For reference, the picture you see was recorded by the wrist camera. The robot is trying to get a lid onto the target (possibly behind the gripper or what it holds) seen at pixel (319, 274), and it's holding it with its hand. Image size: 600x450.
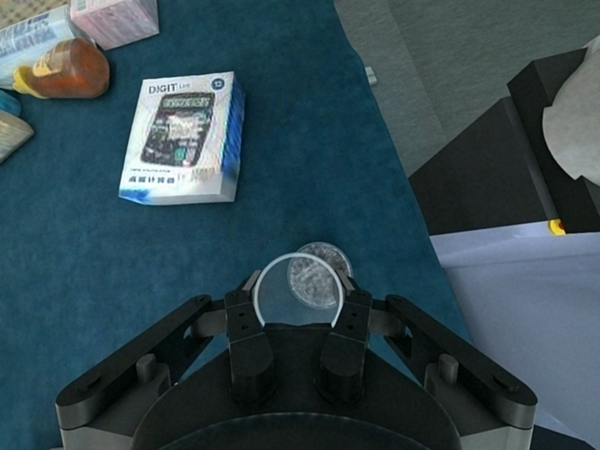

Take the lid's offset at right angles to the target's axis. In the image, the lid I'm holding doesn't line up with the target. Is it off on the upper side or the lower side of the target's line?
lower
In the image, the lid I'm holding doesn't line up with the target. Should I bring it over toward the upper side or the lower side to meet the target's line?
upper
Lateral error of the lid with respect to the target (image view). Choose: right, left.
Left
